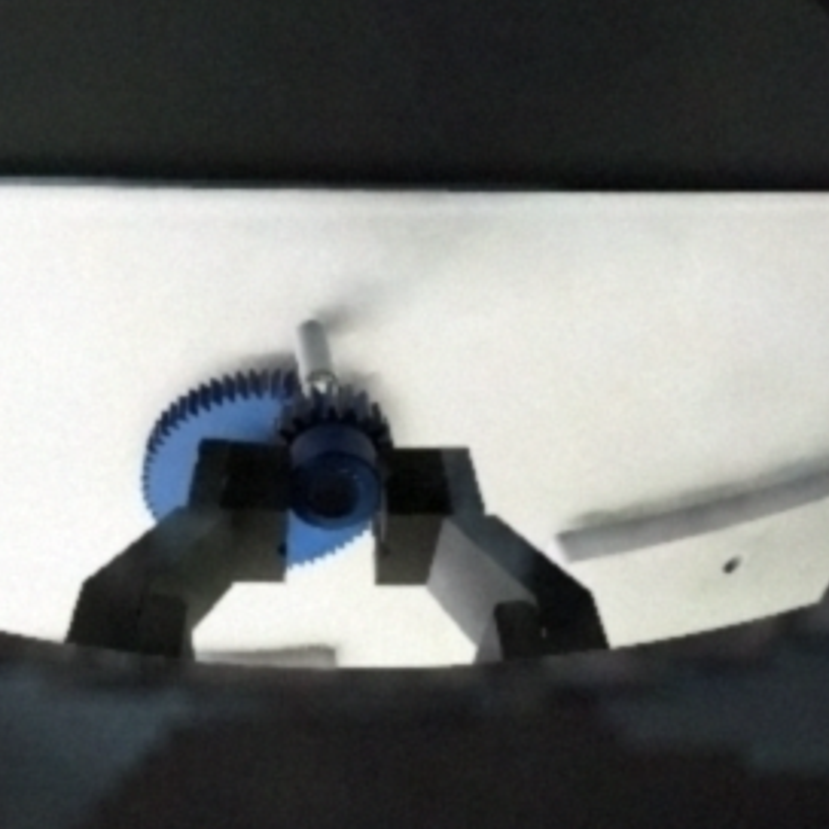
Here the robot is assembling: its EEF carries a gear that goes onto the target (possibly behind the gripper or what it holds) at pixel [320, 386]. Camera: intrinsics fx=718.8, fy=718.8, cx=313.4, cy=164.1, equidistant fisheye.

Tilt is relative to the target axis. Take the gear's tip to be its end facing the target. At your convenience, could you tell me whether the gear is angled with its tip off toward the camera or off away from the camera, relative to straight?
Away
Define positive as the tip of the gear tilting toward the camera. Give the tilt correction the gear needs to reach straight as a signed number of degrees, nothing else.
12
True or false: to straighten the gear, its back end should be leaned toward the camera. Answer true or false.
false
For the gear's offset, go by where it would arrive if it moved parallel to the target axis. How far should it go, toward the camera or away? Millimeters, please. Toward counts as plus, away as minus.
-2.1 mm
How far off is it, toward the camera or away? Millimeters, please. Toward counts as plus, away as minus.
+2.1 mm
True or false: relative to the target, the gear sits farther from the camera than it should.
False
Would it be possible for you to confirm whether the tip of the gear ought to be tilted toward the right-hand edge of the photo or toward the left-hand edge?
It ought to be tilted toward the left-hand edge.
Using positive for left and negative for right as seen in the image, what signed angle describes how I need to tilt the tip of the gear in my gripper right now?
3°
